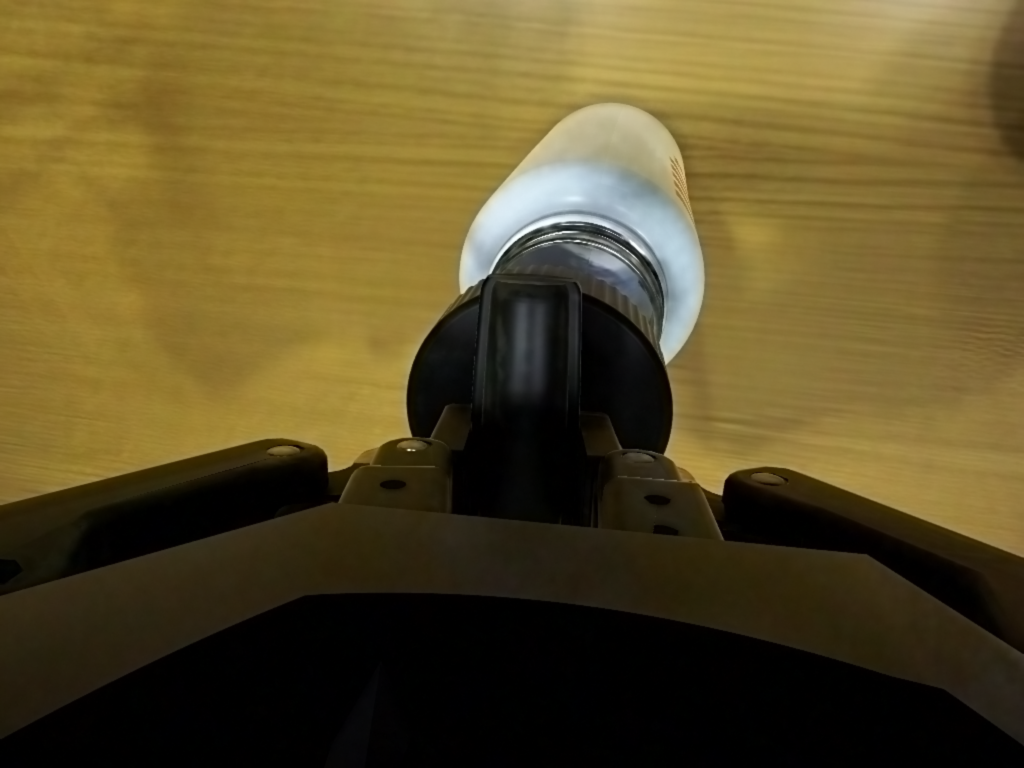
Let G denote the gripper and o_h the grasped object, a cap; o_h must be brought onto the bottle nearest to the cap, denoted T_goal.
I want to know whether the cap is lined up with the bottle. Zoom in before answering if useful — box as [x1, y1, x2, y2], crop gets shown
[290, 200, 790, 700]
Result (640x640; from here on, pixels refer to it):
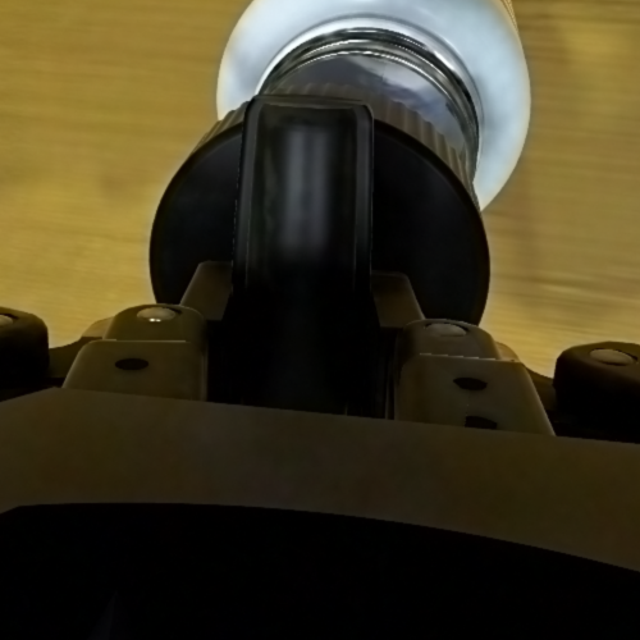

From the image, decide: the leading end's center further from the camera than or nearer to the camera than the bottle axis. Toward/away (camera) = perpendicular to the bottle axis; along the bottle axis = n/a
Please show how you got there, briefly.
Leading end at (324, 233), bottle at (356, 161)
Gap along the axis ≈ 36.4 mm
Pushed straight on, it lands at (344, 170)
Its miss has a component of 11.6 px further from the camera
Scale that way ≈ 3.62 px/mm
Offset = 11.6 / 3.62 = 3.2 mm
Answer: further

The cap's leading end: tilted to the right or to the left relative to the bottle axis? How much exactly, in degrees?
left, 2°

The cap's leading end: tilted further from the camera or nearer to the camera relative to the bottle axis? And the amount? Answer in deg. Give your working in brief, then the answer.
Leading end at (324, 233)
50 mm back along its center line: (302, 345)
If it were straight, that would be at (283, 363)
The difference has a component of 22.1 px nearer to the camera
At about 4.78 px/mm, that's 22.1 / 4.78 = 4.6 mm
Its rear end leans asin(4.6 / 50) = 5° that way, so its leading end points further from the camera
Answer: further, 5°

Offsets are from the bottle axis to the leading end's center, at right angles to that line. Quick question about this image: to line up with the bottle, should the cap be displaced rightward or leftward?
It should be displaced rightward.

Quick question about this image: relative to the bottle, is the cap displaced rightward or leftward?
It's displaced leftward.
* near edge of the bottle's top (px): (389, 51)
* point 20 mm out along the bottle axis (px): (347, 193)
